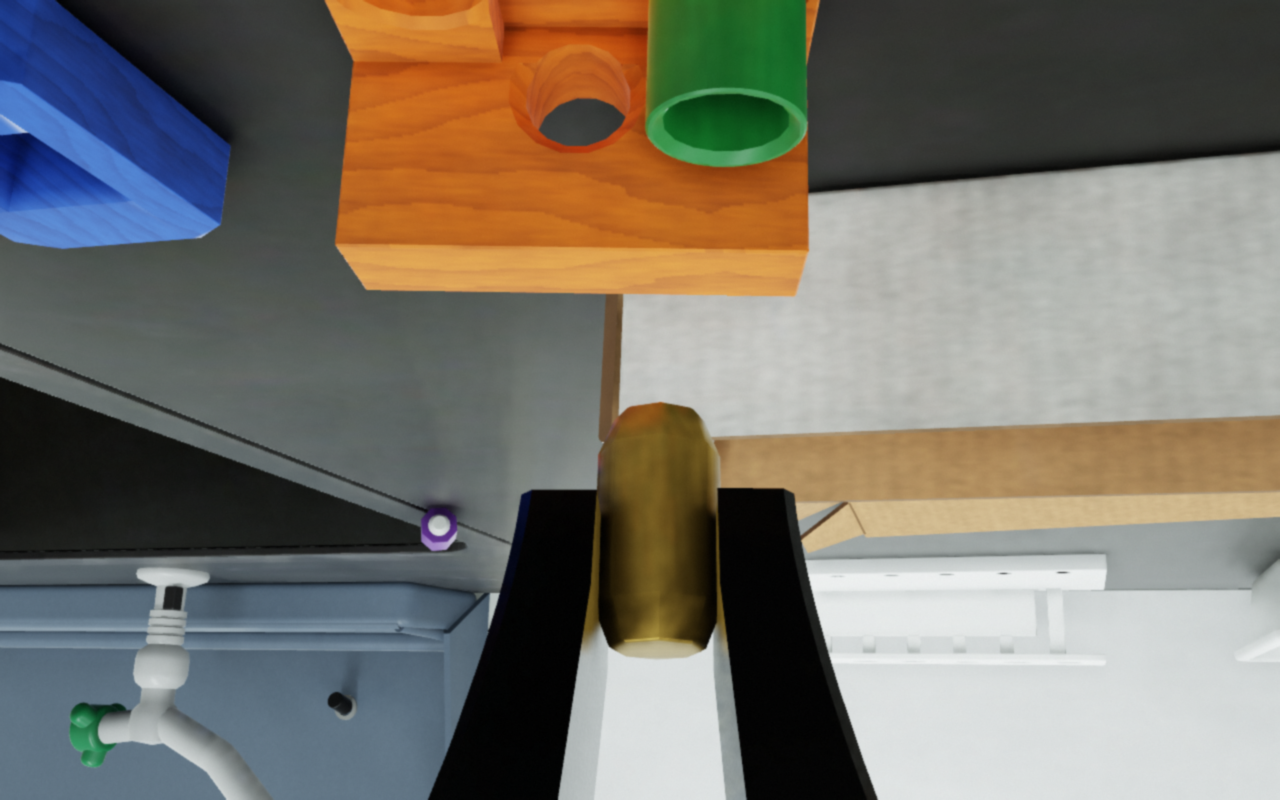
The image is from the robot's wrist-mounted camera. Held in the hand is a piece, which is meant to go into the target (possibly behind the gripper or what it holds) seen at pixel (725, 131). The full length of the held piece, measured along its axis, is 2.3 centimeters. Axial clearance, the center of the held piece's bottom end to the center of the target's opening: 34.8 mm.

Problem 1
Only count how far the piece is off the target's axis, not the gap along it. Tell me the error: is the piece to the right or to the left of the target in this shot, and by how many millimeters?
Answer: To the left, 6 millimeters
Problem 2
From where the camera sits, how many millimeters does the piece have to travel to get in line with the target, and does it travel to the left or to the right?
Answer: 6 mm, to the right
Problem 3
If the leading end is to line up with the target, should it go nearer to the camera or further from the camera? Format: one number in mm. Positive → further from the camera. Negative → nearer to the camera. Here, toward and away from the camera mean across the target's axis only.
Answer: 7
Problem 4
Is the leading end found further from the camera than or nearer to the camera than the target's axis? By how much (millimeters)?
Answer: Nearer, 7 mm
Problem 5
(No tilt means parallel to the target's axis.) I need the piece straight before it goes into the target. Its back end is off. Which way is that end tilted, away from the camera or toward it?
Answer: Toward the camera.
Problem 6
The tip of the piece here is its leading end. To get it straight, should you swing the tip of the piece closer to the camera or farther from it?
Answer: closer
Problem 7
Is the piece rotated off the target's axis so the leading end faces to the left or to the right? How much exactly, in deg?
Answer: Left, 1 degree
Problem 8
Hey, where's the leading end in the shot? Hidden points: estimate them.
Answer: [659, 418]
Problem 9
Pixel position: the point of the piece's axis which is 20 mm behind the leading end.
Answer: [657, 618]
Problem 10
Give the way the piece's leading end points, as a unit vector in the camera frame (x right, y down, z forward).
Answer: [0.01, -0.91, 0.40]
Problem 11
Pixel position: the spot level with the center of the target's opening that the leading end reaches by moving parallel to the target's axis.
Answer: [666, 101]
